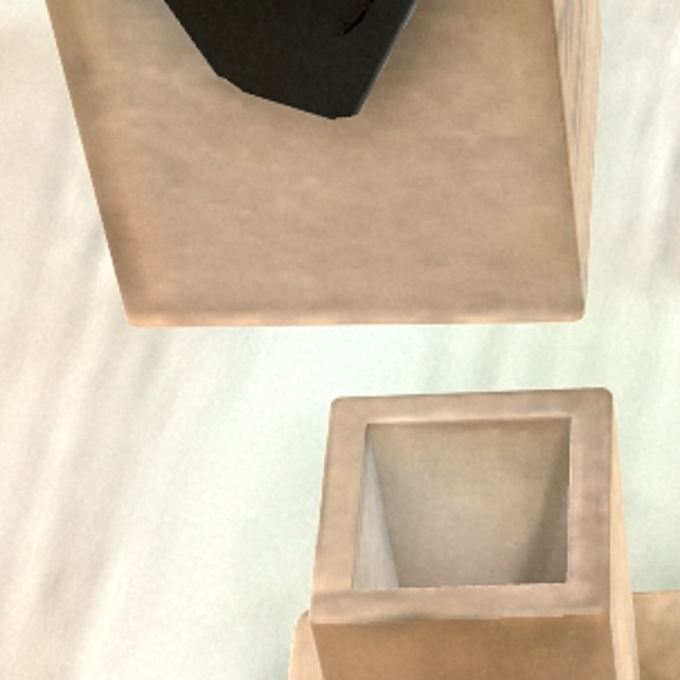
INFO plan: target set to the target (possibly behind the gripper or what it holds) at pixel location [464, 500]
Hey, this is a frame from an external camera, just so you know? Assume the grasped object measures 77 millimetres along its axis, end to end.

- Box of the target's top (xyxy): [303, 382, 615, 626]

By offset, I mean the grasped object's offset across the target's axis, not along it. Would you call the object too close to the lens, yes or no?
No

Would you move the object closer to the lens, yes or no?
Yes
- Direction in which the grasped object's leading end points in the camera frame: [0.03, 0.69, 0.73]

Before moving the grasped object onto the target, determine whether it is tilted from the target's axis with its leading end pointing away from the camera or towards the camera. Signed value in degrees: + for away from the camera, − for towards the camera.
0
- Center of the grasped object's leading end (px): (376, 173)
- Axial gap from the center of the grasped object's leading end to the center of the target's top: 33.6 mm
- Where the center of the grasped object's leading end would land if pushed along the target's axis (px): (414, 397)
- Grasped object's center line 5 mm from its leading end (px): (370, 137)

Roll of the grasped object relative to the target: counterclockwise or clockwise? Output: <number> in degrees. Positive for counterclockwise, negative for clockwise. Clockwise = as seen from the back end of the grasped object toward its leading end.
-1

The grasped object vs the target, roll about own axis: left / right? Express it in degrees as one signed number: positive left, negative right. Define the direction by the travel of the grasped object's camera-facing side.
1
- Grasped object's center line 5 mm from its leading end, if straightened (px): (369, 137)
